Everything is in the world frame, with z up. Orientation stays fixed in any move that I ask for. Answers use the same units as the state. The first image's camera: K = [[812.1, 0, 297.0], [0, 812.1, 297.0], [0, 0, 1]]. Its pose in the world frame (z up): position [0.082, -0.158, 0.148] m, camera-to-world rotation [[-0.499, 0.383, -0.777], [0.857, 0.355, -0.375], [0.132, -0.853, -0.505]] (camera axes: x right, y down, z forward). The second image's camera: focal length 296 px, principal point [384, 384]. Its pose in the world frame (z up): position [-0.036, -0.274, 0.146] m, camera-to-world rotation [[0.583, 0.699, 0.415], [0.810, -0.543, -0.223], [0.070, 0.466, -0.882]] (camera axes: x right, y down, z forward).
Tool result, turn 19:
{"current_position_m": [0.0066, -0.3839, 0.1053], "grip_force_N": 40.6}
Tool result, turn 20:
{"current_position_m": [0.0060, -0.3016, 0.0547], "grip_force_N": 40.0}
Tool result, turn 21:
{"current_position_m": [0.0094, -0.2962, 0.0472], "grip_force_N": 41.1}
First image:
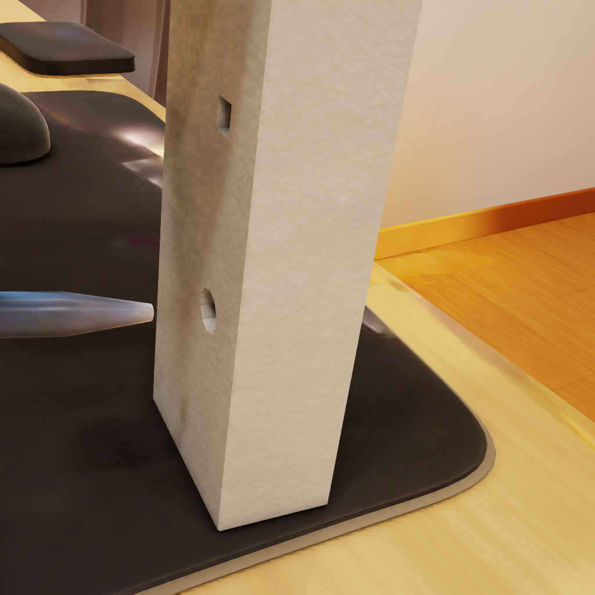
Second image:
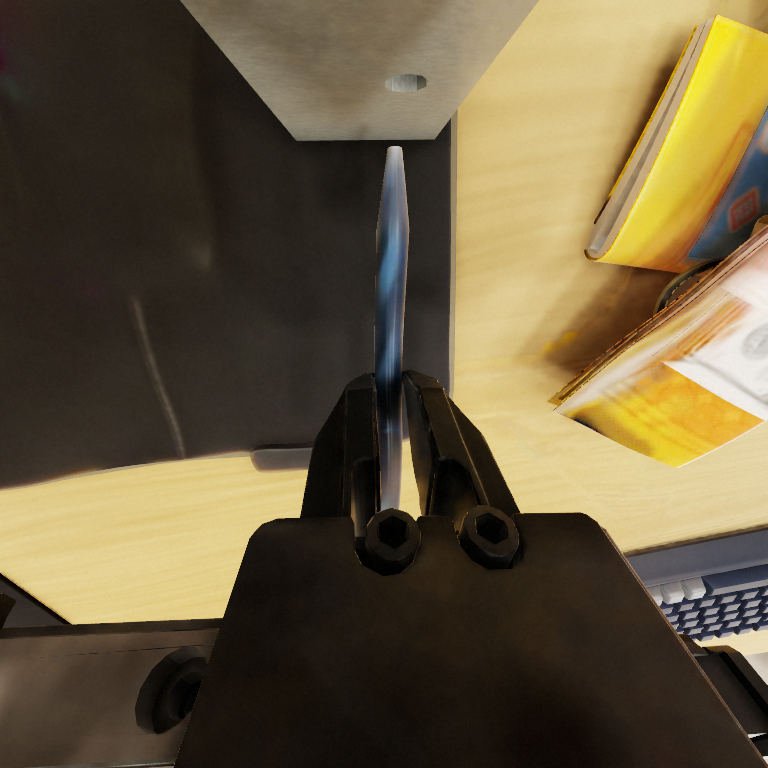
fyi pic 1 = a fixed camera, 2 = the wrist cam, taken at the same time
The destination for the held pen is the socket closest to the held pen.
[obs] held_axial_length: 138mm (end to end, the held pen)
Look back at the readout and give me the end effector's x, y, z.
[0.0094, -0.2962, 0.0472]

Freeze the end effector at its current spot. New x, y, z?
[0.0094, -0.2962, 0.0472]

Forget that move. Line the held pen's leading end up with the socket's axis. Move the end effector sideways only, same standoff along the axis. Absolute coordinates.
[0.0110, -0.2938, 0.0476]
